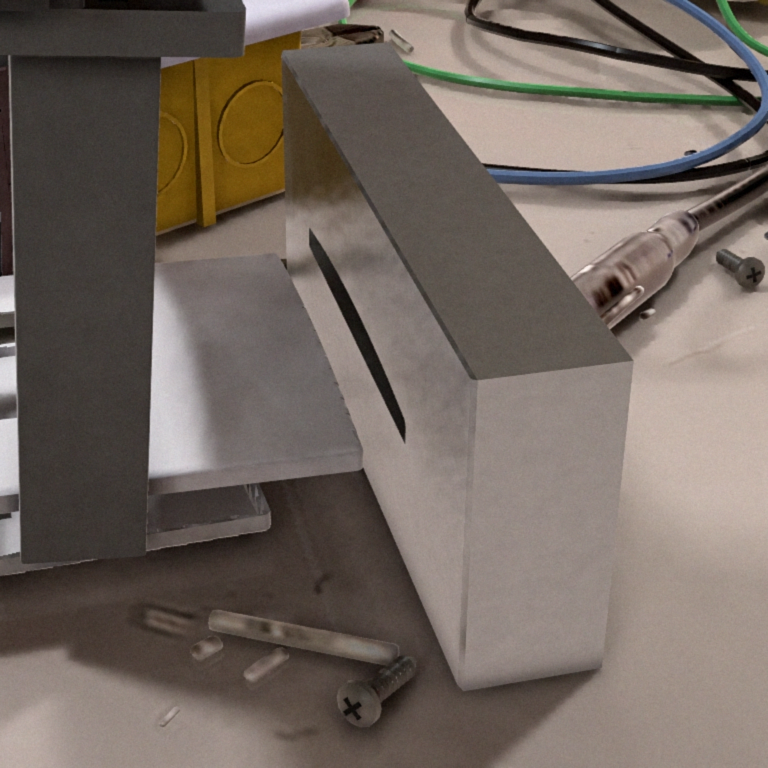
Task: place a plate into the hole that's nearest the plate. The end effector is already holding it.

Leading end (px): (316, 343)
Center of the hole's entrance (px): (352, 317)
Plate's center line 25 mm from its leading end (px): (188, 356)
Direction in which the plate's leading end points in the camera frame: [0.97, -0.10, 0.22]
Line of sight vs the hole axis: 78.4 deg
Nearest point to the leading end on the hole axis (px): (314, 322)
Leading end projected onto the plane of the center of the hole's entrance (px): (354, 338)
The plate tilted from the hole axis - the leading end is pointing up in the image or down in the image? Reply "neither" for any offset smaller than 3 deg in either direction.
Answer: neither
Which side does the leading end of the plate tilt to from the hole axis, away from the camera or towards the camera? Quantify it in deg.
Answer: 0.4 deg away
